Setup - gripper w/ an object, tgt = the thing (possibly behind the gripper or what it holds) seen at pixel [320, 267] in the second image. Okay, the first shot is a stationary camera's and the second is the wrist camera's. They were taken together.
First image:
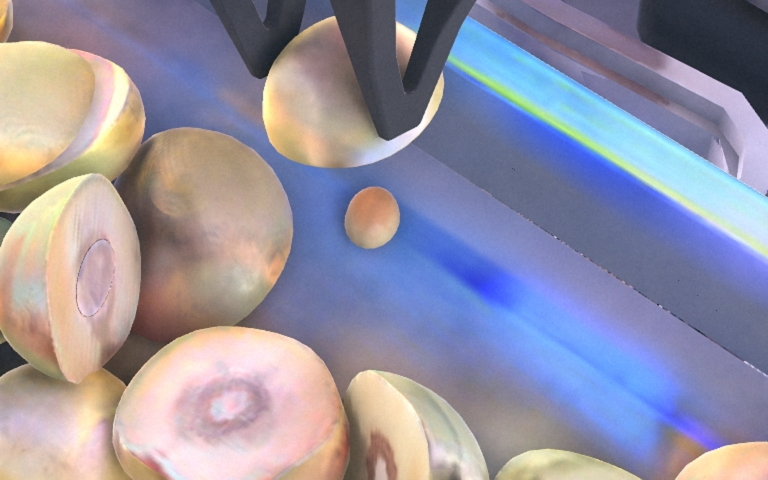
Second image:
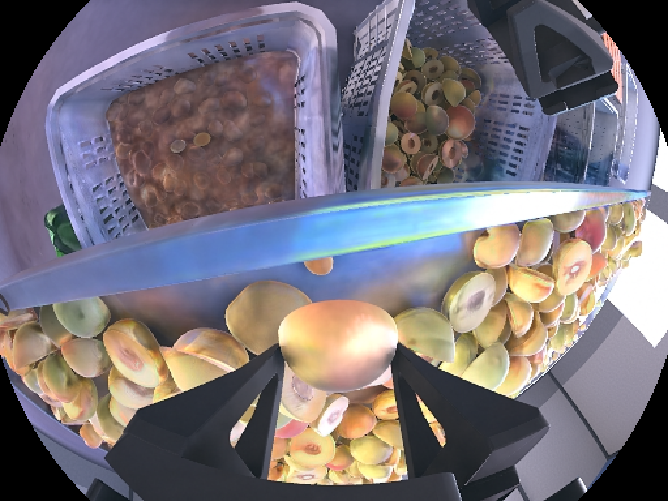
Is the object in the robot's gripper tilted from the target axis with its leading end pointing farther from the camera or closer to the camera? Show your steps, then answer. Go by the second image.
Leading end at (338, 337)
20 mm back along its center line: (339, 376)
If it were straight, that would be at (350, 372)
The difference has a component of 0.8 px farther from the camera
At about 1.06 px/mm, that's 0.8 / 1.06 = 0.8 mm
Its rear end leans asin(0.8 / 20) = 2° that way, so its leading end points closer to the camera
So: closer

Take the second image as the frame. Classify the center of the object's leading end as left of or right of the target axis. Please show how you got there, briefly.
Leading end at (338, 337), target at (320, 267)
Gap along the axis ≈ 52.3 mm
Pushed straight on, it lands at (317, 273)
Its miss has a component of 5.0 px left
Scale that way ≈ 1.59 px/mm
Offset = 5.0 / 1.59 = 3.1 mm
So: left

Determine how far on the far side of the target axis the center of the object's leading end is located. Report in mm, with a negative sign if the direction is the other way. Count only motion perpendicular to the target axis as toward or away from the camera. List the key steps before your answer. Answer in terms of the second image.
The second image: leading end at (338, 337), target at (320, 267)
The first image: leading end at (354, 102), target at (372, 203)
Let g be the gap along the axis, d the offset away from the second image's camera, and s the offset to the right in the second image
s ≈ -3.1 mm
In the second image it looks 34.3 mm out along the axis: 0.59 g + 0.8 d + 0.01 s = 34.3
In the first image it looks 30.4 mm out along the axis: 0.61 g - 0.67 d - 0.42 s = 30.4
Solving: g = 52.4 mm, d = 4.3 mm
So: +4.3

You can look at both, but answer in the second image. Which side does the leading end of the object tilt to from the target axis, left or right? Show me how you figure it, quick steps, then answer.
Leading end at (338, 337)
20 mm back along its center line: (339, 376)
If it were straight, that would be at (350, 372)
The difference has a component of 12.1 px left
At about 2.38 px/mm, that's 12.1 / 2.38 = 5.1 mm
Its rear end leans asin(5.1 / 20) = 15° that way, so its leading end points right
So: right
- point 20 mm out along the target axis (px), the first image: (371, 164)
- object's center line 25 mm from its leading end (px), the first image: (332, 42)
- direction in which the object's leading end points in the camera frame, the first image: [0.24, 0.65, 0.72]
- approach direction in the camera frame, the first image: [0.01, 0.59, 0.80]
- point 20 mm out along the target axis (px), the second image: (327, 287)
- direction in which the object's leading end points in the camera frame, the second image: [0.00, -0.60, 0.80]
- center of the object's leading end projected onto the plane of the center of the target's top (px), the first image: (357, 208)
